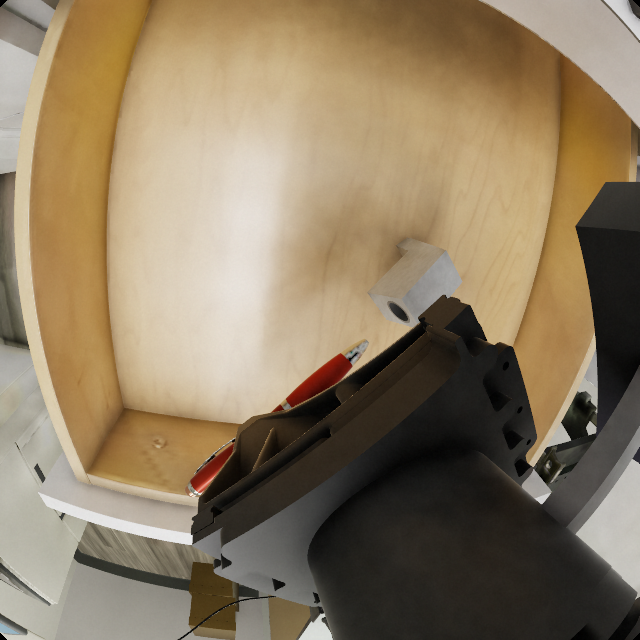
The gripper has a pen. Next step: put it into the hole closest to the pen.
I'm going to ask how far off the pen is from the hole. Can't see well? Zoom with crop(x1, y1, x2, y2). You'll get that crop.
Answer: crop(280, 280, 430, 430)
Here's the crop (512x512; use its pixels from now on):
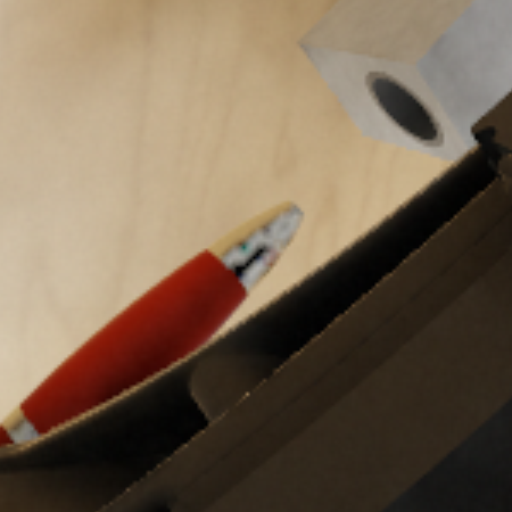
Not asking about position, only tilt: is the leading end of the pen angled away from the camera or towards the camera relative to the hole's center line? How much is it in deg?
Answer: Towards, 1 deg
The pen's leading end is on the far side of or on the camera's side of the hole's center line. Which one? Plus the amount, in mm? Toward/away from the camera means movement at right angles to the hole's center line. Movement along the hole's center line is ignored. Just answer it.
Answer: Far side, 3.4 mm
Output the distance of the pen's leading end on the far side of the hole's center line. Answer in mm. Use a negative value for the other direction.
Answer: 3.4
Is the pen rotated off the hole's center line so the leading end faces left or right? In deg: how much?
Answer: Right, 4 deg
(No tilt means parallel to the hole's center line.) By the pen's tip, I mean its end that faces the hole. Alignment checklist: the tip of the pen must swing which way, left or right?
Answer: left
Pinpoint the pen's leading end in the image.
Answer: [297, 208]
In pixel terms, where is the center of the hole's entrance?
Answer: [404, 110]
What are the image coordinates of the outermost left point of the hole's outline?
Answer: [373, 80]
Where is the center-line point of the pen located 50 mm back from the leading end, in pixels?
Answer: [58, 419]
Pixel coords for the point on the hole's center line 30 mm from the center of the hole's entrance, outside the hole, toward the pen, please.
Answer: [278, 242]
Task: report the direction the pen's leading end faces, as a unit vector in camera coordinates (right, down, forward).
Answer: [0.75, -0.65, 0.14]
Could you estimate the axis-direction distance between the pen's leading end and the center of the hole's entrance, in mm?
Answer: 23.3 mm
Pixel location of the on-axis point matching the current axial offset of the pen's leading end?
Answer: [308, 211]
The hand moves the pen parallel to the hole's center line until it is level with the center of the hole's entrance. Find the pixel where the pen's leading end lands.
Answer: [392, 108]
